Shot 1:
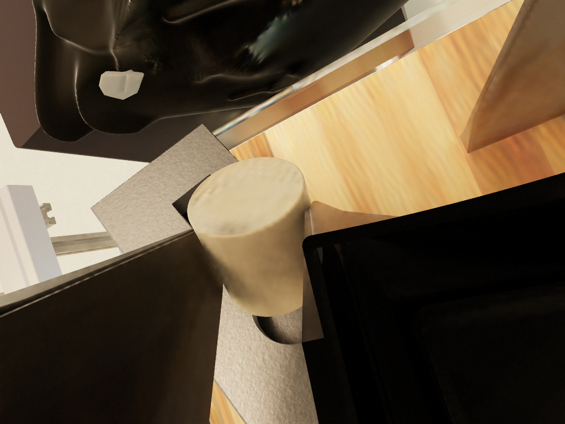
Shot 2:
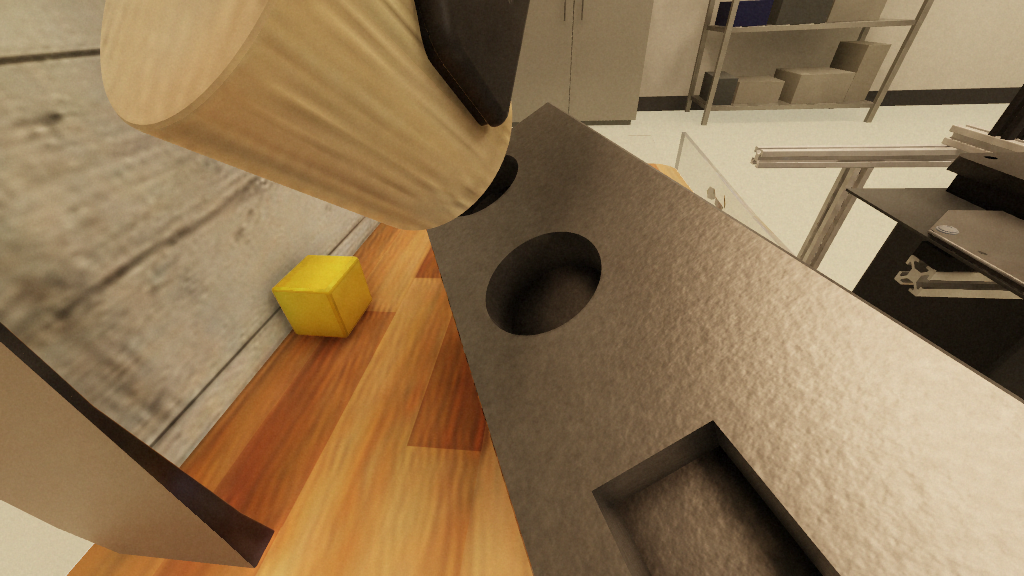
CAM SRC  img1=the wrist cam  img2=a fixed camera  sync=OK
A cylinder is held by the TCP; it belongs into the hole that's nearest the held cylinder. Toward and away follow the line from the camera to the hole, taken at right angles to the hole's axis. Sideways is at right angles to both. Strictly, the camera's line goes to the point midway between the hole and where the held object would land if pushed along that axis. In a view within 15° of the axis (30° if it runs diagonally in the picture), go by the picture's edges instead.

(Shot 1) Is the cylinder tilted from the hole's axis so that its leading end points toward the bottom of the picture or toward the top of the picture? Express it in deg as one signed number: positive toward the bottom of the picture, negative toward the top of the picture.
27

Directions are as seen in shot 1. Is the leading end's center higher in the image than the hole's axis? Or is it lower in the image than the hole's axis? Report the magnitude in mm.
Higher, 2.8 mm

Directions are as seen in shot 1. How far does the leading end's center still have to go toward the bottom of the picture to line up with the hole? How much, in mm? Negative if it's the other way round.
2.8

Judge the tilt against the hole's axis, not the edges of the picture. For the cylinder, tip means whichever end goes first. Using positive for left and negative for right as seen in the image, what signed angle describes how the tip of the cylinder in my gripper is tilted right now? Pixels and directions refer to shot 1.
-9°
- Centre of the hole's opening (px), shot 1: [289, 303]
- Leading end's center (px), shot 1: [276, 273]
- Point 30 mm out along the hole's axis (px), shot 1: [282, 289]
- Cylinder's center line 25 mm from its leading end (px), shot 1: [250, 206]
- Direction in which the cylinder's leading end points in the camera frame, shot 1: [0.24, 0.73, 0.64]
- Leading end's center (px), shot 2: [428, 139]
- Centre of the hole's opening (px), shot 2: [539, 279]
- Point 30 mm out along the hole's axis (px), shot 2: [467, 178]
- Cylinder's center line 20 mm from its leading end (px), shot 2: [303, 42]
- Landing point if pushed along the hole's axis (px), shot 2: [539, 289]
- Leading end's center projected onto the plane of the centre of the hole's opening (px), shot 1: [287, 295]

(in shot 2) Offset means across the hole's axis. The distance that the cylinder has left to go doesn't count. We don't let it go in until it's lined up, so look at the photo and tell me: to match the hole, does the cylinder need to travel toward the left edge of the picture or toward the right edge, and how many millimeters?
Toward the right edge, 1.4 mm

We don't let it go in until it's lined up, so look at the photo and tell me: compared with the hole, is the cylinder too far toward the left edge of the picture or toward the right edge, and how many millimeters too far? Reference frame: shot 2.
Toward the left edge, 1.4 mm
